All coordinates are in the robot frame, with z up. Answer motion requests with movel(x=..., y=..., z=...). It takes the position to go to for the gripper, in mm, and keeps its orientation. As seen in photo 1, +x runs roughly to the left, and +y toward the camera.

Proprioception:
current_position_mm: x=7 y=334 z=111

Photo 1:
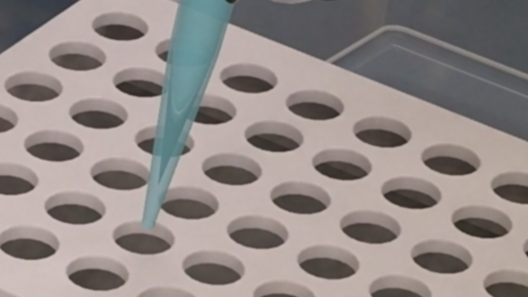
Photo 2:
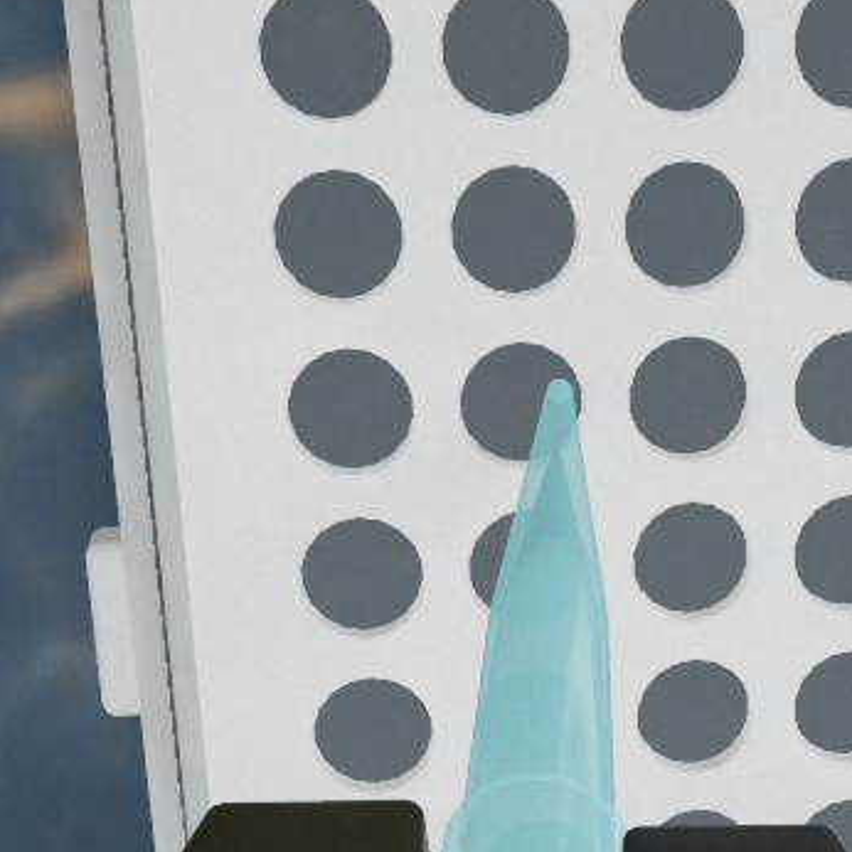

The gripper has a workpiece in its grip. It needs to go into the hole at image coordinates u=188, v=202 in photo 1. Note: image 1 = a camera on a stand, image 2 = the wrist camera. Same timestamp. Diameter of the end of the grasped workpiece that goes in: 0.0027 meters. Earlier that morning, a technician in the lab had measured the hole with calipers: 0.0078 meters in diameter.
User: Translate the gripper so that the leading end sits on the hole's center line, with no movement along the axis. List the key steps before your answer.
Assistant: Now at x=7 y=334 z=111
Move by x=-6 y=-6 z=0
x: 7 - 6 = 1
y: 334 - 6 = 328
z: 111 + 0 = 111
Final answer: movel(x=1, y=328, z=111)
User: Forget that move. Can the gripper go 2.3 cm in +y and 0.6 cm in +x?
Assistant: movel(x=13, y=357, z=111)
